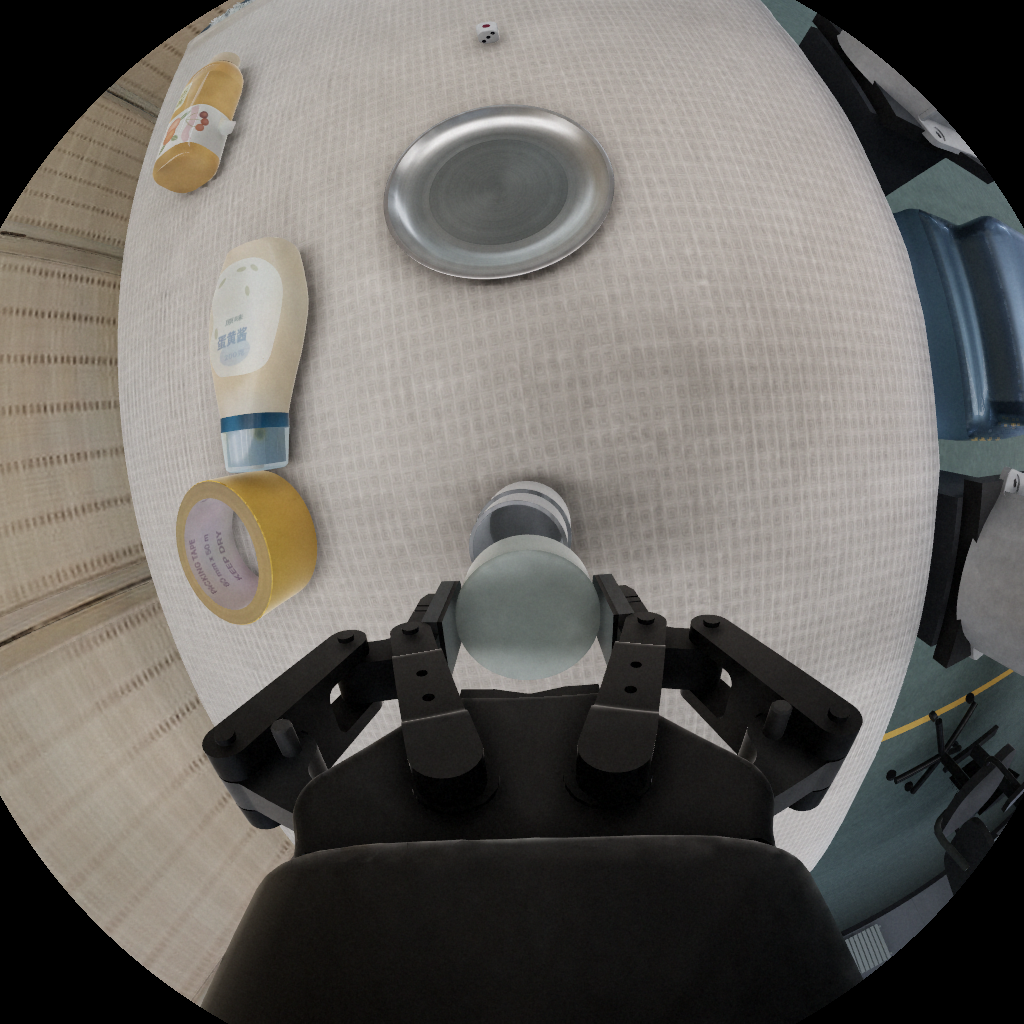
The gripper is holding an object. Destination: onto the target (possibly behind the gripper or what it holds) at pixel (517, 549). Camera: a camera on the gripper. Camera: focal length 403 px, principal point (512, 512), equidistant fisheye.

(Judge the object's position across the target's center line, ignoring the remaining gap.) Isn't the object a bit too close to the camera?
No
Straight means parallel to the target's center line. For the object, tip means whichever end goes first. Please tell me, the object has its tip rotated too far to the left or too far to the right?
Too far to the left.
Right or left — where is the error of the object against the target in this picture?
Right
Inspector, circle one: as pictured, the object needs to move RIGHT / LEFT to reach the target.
Left
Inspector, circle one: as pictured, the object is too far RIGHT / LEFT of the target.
Right
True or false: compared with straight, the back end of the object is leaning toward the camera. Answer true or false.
true
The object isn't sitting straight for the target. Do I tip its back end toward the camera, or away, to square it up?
Away
